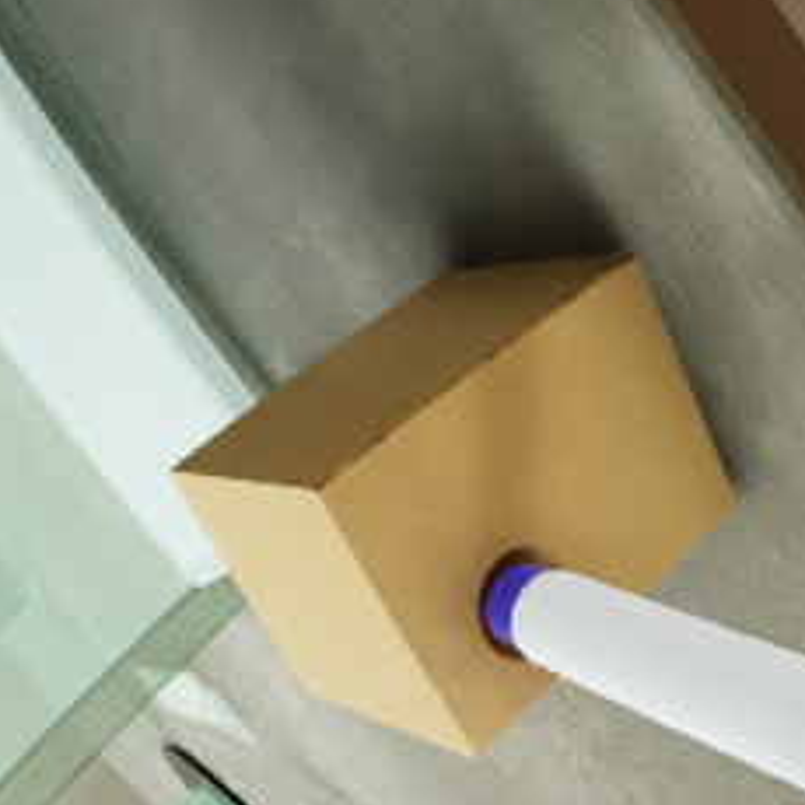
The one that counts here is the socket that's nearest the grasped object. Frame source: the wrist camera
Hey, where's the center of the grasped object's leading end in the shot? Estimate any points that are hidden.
(520, 603)
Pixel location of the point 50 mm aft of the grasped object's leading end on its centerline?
(761, 703)
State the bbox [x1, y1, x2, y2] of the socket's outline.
[477, 546, 569, 661]
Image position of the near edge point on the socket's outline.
(479, 593)
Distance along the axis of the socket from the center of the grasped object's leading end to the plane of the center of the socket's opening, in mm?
4 mm
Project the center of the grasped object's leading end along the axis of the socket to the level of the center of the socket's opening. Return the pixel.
(505, 600)
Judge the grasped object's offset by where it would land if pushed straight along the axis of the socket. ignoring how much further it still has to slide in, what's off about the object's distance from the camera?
it's too close
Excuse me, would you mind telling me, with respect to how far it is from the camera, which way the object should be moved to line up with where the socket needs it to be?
Farther from the camera
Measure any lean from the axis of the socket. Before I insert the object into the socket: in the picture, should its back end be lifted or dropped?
Lifted
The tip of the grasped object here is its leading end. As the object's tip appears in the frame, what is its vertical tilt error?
Tip tilted up
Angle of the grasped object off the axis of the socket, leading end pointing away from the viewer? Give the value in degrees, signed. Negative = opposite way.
4
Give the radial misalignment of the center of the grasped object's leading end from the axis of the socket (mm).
4 mm
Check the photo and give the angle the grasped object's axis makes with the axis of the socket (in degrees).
7 degrees
